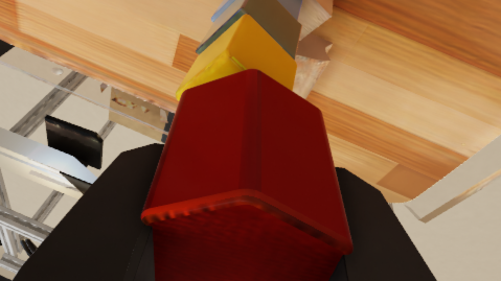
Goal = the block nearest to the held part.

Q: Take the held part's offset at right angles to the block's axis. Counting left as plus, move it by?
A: 7.9 mm
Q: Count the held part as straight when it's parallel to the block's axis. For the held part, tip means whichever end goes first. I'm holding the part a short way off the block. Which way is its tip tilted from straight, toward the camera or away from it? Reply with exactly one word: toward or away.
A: away
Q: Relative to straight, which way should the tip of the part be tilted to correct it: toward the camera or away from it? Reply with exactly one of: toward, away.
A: toward
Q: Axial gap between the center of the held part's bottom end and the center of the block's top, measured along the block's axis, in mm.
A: 16.5 mm
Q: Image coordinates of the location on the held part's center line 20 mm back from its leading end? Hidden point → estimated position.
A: (243, 184)
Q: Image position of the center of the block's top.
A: (228, 104)
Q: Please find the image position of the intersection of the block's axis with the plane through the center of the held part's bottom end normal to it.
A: (214, 138)
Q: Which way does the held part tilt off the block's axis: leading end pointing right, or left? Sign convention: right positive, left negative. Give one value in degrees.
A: -9
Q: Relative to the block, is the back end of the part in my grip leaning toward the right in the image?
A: Yes
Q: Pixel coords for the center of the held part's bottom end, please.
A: (246, 129)
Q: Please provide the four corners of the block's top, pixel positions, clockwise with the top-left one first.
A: (173, 98), (227, 52), (289, 111), (229, 145)
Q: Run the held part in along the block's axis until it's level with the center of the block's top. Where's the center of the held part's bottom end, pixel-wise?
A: (257, 95)
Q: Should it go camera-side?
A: No.
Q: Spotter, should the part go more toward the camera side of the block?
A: No
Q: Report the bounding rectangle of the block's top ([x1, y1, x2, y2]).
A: [173, 52, 289, 145]
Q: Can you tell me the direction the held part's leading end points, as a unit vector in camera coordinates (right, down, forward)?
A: [0.10, -0.58, 0.81]
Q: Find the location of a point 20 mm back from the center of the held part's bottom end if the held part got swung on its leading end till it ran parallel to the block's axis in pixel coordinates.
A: (228, 185)
